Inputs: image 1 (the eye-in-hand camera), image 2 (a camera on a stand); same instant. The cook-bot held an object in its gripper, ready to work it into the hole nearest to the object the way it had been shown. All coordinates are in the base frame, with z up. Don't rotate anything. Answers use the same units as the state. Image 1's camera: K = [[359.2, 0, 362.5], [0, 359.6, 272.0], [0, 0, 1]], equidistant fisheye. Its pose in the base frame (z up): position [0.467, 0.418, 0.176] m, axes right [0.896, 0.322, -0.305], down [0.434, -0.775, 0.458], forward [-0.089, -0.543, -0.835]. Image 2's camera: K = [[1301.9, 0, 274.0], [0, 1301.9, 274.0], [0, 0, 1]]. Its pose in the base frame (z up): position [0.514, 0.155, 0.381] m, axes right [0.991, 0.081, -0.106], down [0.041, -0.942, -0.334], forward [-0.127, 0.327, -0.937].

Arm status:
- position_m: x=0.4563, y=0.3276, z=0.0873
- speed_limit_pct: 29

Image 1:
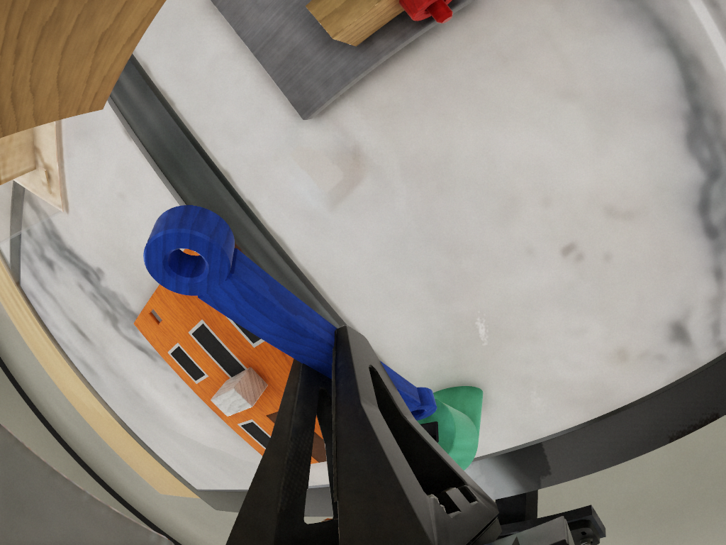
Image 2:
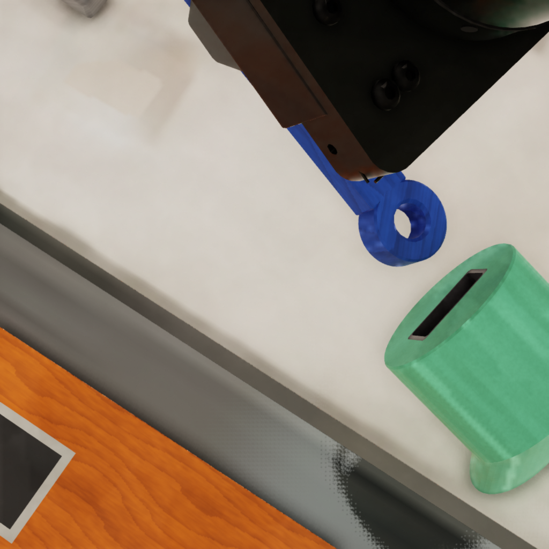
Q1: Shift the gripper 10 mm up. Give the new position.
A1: x=0.4563, y=0.3276, z=0.0973
